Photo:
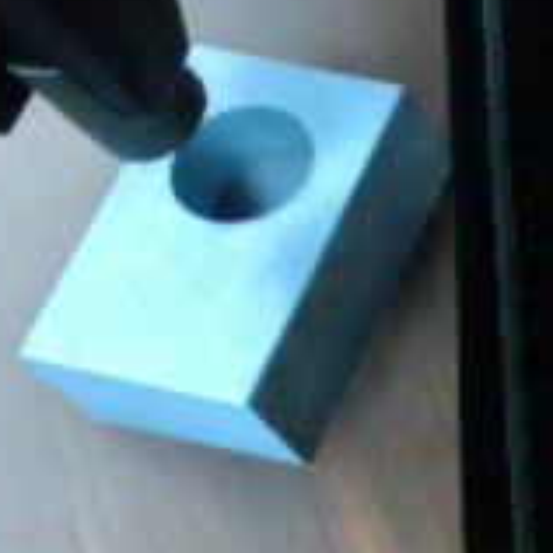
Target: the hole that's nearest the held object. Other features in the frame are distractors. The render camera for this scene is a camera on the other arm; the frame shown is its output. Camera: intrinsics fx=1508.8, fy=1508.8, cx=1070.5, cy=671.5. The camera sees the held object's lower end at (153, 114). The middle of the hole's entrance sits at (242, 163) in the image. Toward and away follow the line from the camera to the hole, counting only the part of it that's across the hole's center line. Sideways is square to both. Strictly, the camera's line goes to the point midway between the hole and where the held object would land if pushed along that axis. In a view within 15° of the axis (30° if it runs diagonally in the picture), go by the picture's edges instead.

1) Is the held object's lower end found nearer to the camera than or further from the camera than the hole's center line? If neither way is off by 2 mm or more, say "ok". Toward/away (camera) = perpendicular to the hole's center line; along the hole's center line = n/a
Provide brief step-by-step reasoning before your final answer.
Bottom at (153, 114), hole at (242, 163)
Gap along the axis ≈ 17.8 mm
Pushed straight in, it lands at (223, 197)
Its miss has a component of 18.8 px nearer to the camera
Scale that way ≈ 5.33 px/mm
Offset = 18.8 / 5.33 = 3.5 mm
Answer: nearer

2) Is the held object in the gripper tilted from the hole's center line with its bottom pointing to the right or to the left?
right

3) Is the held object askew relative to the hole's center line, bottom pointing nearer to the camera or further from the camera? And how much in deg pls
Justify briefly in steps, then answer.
If it were straight, the held object would be seen about 49° from end-on
It's seen about 49° from end-on
Its tail end leans 49 - 49 = 0°
Answer: 0 deg

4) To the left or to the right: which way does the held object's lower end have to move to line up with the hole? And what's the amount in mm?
right, 5.3 mm
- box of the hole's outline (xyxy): [170, 105, 314, 223]
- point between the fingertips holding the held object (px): (79, 86)
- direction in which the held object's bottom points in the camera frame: [0.10, 0.26, 0.96]
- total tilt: 7 deg
